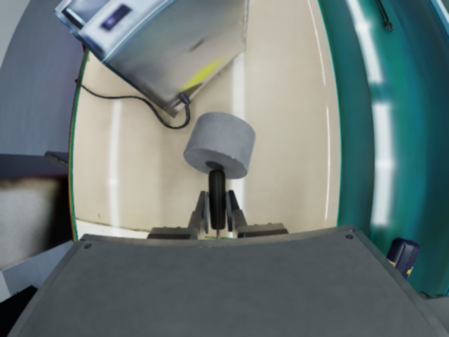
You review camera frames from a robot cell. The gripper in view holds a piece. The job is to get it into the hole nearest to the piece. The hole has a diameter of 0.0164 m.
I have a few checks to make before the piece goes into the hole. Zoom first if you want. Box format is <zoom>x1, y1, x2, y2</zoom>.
<zoom>150, 140, 250, 240</zoom>
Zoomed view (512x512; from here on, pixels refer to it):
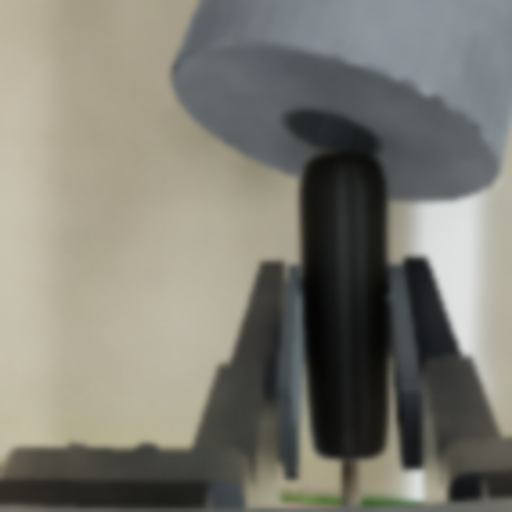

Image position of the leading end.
(341, 155)

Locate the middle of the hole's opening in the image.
(331, 133)

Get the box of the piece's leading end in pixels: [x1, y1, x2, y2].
[304, 149, 379, 161]

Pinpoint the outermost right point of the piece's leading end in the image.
(379, 155)

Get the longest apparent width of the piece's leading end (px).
76 px

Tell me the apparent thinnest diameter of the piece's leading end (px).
11 px

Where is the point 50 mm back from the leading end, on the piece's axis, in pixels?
(349, 438)

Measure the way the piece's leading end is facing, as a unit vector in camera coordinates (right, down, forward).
[-0.03, -0.99, 0.16]

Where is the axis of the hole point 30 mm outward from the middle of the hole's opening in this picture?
(281, 292)

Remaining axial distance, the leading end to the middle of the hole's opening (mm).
2.7 mm

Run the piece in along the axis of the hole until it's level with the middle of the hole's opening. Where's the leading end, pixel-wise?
(346, 142)

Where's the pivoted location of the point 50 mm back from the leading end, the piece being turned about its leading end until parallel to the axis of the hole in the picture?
(258, 427)

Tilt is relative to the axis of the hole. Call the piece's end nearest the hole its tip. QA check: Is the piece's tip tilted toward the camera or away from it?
The tip is tilted 11.4° toward the camera.

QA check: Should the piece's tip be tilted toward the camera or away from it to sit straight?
The tip should be tilted 11.4° away from the camera.

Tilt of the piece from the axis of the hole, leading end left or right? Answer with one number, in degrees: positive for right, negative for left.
-18.4

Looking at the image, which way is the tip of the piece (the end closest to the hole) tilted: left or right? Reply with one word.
left

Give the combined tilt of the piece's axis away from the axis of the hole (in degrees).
21.5°
